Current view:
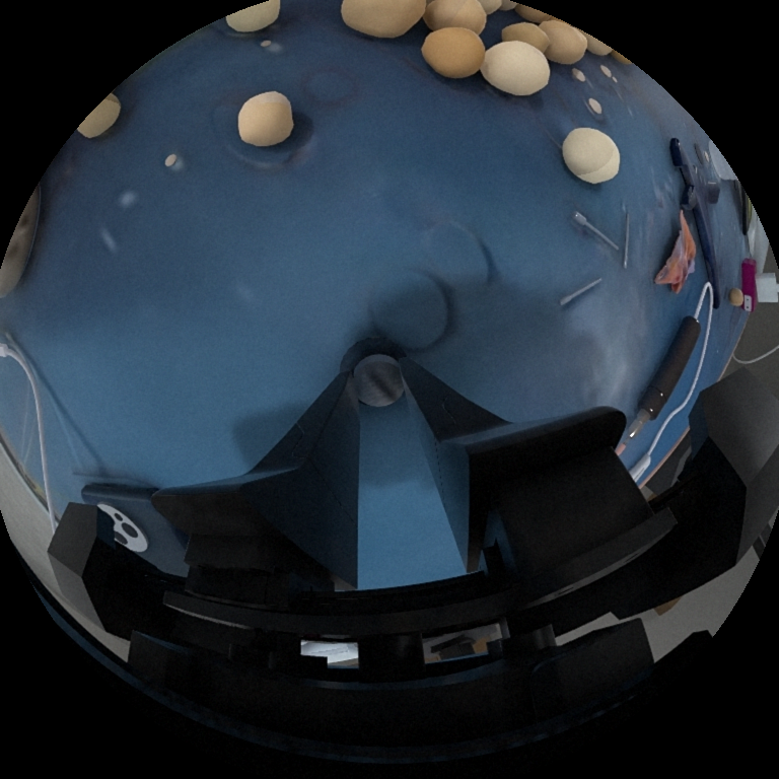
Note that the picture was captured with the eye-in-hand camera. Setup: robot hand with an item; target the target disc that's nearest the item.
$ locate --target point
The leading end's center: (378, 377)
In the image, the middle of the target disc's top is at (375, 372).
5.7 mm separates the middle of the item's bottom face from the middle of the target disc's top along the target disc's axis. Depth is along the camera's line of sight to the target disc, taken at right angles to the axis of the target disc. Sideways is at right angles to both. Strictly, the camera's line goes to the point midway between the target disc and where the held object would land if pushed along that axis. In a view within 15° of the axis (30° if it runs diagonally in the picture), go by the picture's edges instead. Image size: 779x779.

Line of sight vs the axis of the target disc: 20°
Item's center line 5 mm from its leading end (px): (378, 383)
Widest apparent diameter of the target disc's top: 71 px
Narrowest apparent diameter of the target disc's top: 67 px
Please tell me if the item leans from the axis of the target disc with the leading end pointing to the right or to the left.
Right
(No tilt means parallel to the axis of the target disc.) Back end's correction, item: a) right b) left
a
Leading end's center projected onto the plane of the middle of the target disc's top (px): (376, 372)
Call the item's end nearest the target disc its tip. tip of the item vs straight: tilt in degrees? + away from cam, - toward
-6°
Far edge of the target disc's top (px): (389, 402)
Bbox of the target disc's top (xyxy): [339, 337, 410, 405]
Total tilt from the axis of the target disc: 12°
